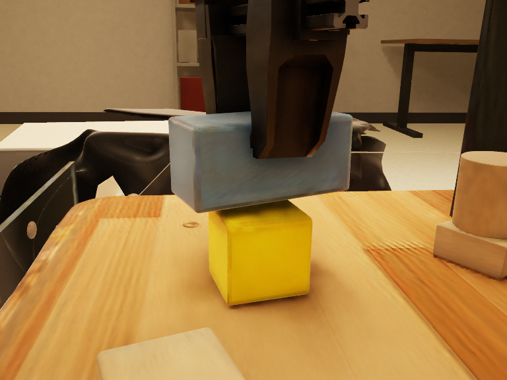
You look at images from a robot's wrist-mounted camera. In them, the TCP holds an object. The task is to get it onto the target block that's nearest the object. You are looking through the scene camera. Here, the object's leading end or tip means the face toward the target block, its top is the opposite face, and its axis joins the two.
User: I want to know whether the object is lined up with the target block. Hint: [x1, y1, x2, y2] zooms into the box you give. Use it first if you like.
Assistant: [170, 120, 420, 370]
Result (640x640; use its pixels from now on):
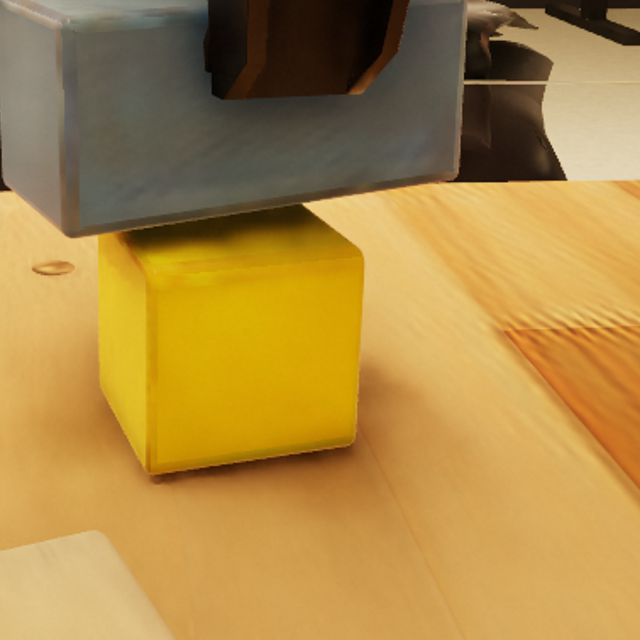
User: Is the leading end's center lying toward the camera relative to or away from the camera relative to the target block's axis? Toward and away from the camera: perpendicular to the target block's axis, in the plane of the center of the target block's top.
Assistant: away
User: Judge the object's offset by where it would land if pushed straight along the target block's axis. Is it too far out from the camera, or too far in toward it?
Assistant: Too far out from the camera, 8.5 mm.
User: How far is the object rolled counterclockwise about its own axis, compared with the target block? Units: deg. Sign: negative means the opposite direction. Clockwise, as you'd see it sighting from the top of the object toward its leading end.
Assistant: 8
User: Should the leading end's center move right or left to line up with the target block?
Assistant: left
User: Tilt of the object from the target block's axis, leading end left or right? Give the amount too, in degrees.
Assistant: right, 1 deg
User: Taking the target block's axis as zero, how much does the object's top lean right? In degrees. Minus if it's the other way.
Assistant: -1
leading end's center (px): (231, 184)
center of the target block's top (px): (225, 226)
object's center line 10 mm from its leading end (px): (231, 117)
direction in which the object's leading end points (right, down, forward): [0.01, 0.96, 0.28]
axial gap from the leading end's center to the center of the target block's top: 3.6 mm
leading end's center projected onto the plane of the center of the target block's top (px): (231, 207)
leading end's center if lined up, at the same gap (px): (225, 201)
